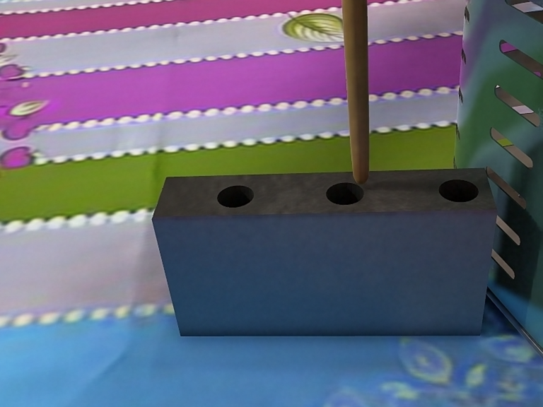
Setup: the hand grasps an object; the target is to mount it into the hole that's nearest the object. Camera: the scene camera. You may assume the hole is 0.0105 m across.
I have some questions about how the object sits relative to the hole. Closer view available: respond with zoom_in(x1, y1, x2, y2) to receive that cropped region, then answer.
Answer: zoom_in(280, 70, 430, 220)
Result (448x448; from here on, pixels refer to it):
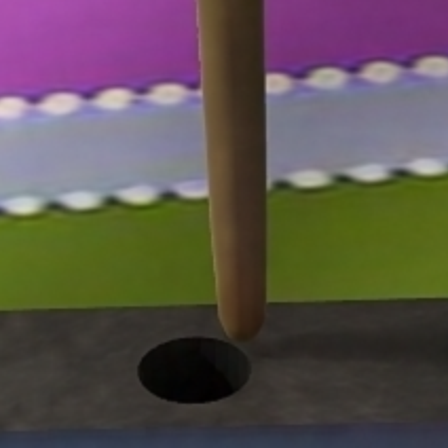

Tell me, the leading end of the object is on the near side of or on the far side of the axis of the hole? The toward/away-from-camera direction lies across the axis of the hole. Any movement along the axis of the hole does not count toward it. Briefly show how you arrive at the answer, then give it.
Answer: Lower end at (243, 334), hole at (194, 369)
Gap along the axis ≈ 1.5 mm
Pushed straight in, it lands at (243, 347)
Its miss has a component of 21.2 px to the far side
Scale that way ≈ 6.29 px/mm
Offset = 21.2 / 6.29 = 3.4 mm
Answer: Far side

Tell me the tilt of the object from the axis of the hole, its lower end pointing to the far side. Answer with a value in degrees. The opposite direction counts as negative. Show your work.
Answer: If it were straight, the object would be seen about 55° from end-on
It's seen about 47° from end-on
Its top leans 55 - 47 = 8° to the near side, so its lower end points to the far side
Answer: 8

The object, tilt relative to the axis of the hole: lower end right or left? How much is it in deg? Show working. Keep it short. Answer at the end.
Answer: Lower end at (243, 334)
20 mm back along its center line: (238, 165)
If it were straight, that would be at (241, 149)
The difference has a component of 3.2 px left
At about 11.52 px/mm, that's 3.2 / 11.52 = 0.3 mm
Its top leans asin(0.3 / 20) = 1° that way, so its lower end points right
Answer: Right, 1°
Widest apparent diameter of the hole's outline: 114 px
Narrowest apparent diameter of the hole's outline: 67 px
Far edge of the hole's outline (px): (194, 336)
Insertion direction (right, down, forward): [0.09, 0.80, 0.60]
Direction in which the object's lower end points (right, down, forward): [0.11, 0.71, 0.69]
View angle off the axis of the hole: 54°
